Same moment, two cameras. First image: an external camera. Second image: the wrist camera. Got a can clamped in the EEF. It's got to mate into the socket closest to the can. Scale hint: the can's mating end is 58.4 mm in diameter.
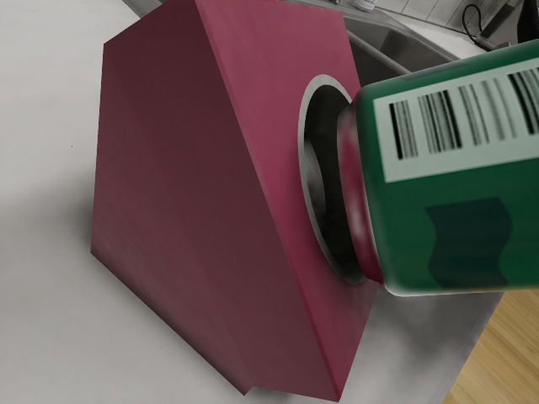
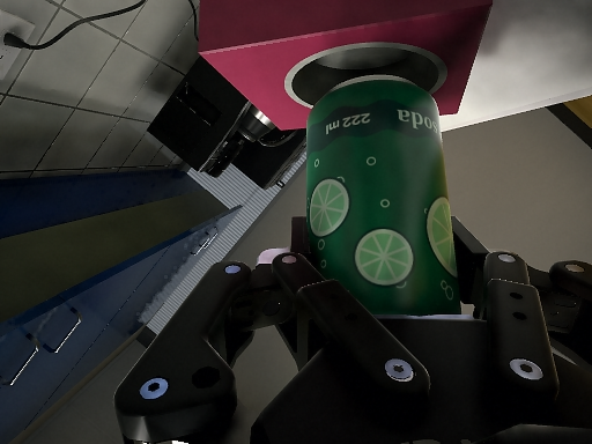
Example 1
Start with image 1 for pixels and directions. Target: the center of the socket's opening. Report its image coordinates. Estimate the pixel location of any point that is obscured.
[348, 178]
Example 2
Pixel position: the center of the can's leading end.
[355, 194]
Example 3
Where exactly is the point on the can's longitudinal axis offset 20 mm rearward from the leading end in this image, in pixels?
[429, 182]
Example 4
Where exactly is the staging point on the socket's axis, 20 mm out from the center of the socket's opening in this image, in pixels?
[412, 166]
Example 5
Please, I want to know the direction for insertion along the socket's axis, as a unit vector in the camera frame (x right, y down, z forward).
[-0.83, 0.14, 0.54]
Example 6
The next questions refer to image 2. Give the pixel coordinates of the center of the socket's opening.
[362, 85]
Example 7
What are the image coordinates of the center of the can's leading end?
[369, 108]
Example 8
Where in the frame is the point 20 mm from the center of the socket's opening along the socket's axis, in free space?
[363, 130]
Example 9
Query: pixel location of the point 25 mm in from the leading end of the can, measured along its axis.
[372, 157]
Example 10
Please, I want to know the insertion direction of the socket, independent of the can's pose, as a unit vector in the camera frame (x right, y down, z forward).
[0.01, -1.00, 0.08]
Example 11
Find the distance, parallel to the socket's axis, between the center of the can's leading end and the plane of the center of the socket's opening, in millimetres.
5.3 mm
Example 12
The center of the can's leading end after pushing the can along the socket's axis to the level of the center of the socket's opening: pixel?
[369, 96]
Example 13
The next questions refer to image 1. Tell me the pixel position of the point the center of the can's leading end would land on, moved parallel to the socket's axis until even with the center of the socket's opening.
[338, 197]
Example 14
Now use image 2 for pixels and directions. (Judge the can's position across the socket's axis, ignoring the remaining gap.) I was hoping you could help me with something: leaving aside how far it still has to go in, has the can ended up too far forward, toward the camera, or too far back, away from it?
back
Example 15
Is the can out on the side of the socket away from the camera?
Yes
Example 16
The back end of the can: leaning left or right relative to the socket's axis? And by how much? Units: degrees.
Right, 2.2°
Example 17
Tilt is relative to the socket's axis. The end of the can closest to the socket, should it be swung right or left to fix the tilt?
It should be swung right.
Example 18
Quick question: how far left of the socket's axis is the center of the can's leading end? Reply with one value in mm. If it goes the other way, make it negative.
-2.8
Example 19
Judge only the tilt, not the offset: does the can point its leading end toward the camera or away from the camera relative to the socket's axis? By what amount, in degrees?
Away, 11.8°
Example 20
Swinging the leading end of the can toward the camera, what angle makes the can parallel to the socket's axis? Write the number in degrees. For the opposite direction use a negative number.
11.8
